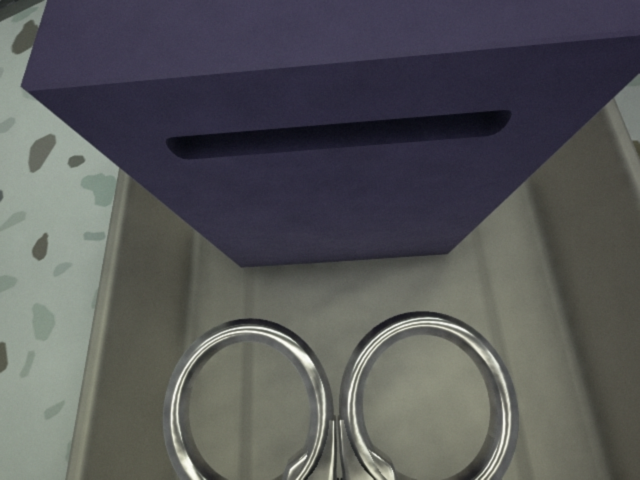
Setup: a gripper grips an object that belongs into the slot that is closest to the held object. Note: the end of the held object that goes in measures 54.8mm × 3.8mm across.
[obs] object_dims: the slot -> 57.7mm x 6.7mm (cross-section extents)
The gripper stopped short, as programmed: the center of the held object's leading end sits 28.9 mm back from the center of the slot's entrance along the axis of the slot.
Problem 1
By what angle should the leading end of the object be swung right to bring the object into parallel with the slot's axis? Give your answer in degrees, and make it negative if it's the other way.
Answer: -1

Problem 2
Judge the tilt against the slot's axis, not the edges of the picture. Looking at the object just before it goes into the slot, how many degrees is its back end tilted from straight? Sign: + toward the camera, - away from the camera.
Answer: -6°

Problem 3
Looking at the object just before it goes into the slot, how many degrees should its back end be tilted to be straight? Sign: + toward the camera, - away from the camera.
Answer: +6°

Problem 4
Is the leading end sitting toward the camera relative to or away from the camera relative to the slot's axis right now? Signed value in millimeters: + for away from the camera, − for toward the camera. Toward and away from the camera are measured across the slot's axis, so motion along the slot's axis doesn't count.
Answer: 7.9
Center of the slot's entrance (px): (334, 136)
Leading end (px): (332, 314)
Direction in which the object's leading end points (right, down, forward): [-0.04, -0.98, 0.22]
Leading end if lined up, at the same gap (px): (346, 307)
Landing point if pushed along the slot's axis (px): (323, 162)
